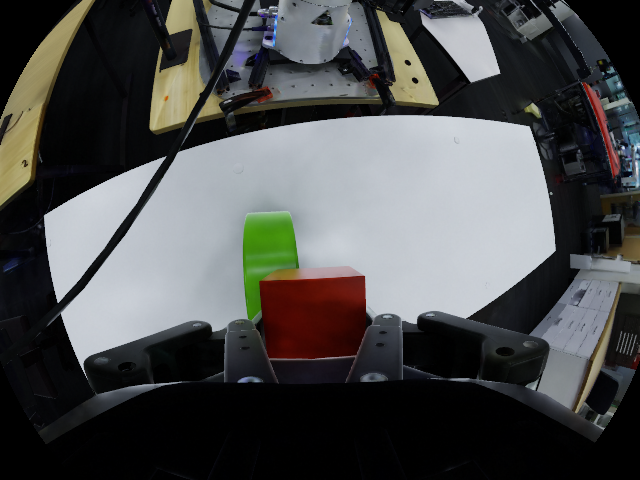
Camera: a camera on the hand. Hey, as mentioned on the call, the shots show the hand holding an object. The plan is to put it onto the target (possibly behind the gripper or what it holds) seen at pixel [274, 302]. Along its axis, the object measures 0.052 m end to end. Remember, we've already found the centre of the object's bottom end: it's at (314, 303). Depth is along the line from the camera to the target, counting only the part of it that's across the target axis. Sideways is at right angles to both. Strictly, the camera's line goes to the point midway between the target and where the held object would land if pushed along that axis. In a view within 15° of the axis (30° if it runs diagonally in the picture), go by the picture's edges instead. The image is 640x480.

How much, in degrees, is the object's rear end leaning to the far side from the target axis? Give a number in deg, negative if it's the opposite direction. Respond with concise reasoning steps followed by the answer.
Leading end at (314, 303)
50 mm back along its center line: (314, 328)
If it were straight, that would be at (333, 328)
The difference has a component of 6.7 px to the near side
At about 1.83 px/mm, that's 6.7 / 1.83 = 3.7 mm
Its rear end leans asin(3.7 / 50) = 4° that way, so its leading end points to the far side
Answer: -4

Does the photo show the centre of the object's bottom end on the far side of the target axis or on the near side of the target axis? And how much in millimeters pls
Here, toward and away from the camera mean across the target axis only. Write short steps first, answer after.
Leading end at (314, 303), target at (274, 302)
Gap along the axis ≈ 6.5 mm
Pushed straight on, it lands at (312, 301)
Its miss has a component of 13.5 px to the far side
Scale that way ≈ 1.35 px/mm
Offset = 13.5 / 1.35 = 10.0 mm
Answer: 10.0 mm to the far side
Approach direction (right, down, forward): [-0.21, 0.01, 0.98]
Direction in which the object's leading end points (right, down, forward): [-0.02, 0.02, 1.00]
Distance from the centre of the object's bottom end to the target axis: 27.9 mm
